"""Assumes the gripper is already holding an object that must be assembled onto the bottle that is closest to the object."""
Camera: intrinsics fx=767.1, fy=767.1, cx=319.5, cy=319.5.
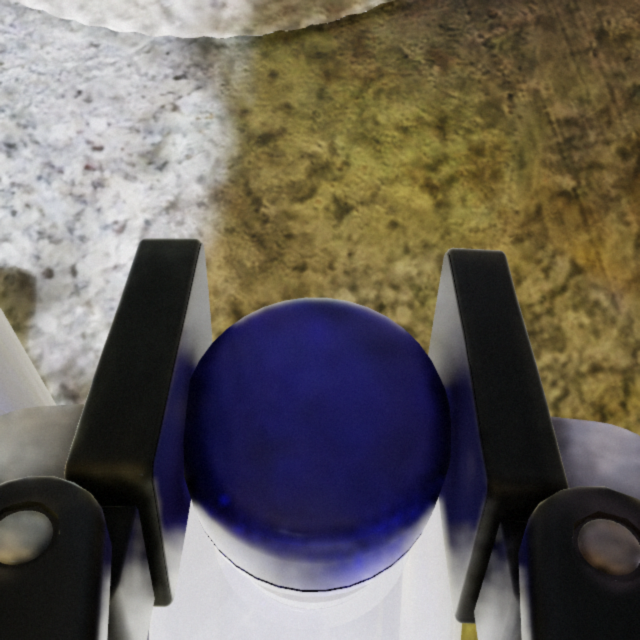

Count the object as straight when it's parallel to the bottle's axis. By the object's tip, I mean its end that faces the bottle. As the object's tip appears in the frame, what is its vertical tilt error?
Tip tilted down

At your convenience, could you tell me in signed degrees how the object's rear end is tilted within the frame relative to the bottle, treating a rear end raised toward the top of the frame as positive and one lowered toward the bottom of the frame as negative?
+8°

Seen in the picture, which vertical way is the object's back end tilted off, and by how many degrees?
Up, 8°

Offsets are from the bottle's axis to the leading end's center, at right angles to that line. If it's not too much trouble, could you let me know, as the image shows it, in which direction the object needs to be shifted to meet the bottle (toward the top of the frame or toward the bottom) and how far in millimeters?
Toward the bottom of the frame, 3 mm
